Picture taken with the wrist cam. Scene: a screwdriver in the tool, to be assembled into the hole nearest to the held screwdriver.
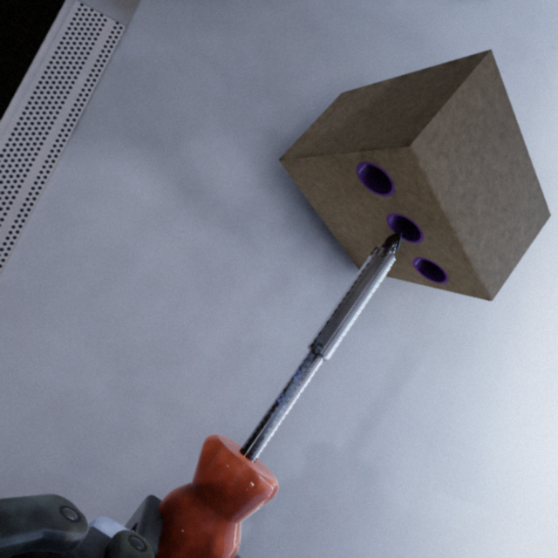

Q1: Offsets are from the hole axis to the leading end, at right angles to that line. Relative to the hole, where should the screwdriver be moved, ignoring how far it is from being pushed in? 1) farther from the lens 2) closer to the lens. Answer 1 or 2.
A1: 1

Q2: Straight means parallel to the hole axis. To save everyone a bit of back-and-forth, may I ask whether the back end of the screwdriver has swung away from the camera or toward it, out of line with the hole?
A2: Away

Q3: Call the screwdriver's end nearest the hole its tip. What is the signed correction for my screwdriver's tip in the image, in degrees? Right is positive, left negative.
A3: 4°
